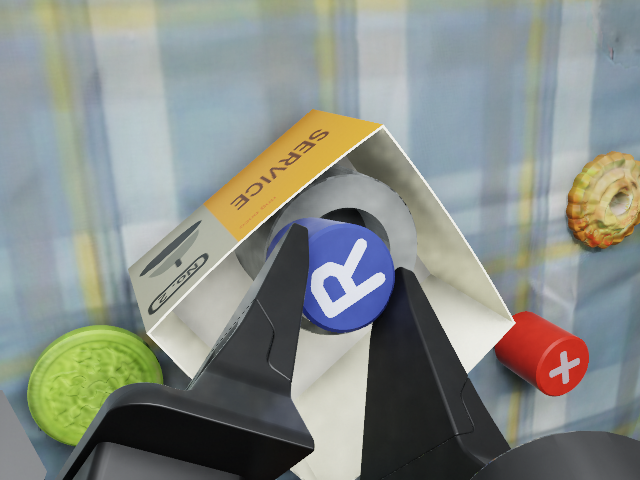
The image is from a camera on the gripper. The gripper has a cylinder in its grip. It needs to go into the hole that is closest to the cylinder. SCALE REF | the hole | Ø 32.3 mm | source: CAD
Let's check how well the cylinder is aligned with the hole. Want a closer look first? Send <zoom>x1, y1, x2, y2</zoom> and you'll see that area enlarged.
<zoom>150, 100, 490, 440</zoom>
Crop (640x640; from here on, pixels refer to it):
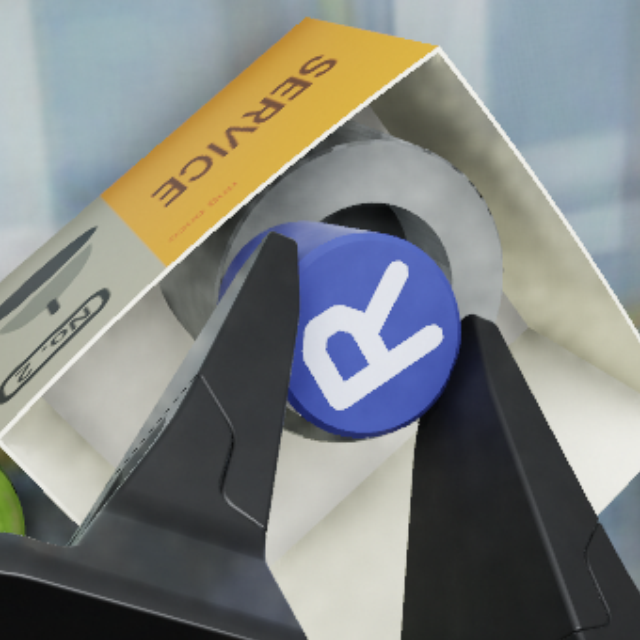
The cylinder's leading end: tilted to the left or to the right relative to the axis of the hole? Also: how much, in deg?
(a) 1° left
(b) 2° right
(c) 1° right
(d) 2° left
b
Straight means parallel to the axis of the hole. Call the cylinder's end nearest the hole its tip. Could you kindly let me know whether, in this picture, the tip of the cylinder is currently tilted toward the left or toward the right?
The tip is tilted toward the right.
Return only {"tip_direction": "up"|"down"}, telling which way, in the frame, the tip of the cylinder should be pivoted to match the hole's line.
{"tip_direction": "up"}
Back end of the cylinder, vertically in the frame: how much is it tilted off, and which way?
10°, up
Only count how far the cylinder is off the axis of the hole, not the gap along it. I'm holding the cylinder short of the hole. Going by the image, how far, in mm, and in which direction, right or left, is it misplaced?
13.5 mm, left
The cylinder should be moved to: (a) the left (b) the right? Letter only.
b
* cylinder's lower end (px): (302, 309)
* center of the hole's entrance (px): (366, 297)
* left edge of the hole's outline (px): (274, 308)
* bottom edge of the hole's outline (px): (365, 387)
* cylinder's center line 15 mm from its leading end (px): (333, 323)
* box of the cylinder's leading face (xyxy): [215, 220, 384, 397]
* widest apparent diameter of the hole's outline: 193 px
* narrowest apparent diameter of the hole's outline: 169 px
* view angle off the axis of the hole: 30°
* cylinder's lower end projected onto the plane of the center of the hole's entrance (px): (289, 299)
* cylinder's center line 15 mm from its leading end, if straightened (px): (338, 340)
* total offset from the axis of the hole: 13.6 mm
